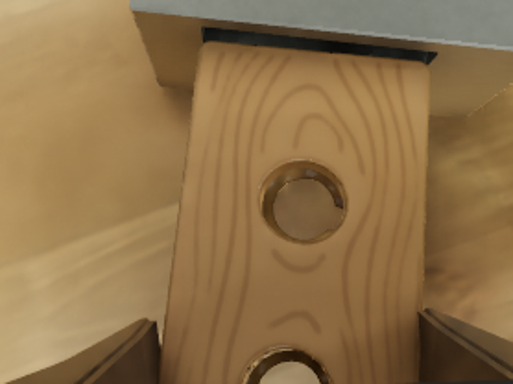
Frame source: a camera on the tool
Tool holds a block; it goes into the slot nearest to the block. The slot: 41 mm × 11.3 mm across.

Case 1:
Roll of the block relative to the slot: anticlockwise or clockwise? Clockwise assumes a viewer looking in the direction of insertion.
anticlockwise
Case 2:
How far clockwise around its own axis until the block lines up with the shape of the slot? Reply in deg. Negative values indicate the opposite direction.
4
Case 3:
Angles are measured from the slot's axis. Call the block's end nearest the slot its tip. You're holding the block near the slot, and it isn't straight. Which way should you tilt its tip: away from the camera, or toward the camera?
toward
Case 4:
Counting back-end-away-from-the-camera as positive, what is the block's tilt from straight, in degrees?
-7 degrees
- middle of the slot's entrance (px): (318, 47)
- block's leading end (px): (314, 54)
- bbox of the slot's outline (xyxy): [200, 26, 440, 66]
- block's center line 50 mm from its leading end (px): (289, 343)
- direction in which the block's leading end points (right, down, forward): [0.09, -0.94, 0.33]
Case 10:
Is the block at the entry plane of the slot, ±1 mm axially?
yes
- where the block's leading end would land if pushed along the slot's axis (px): (314, 50)
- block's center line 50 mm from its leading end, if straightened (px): (287, 343)
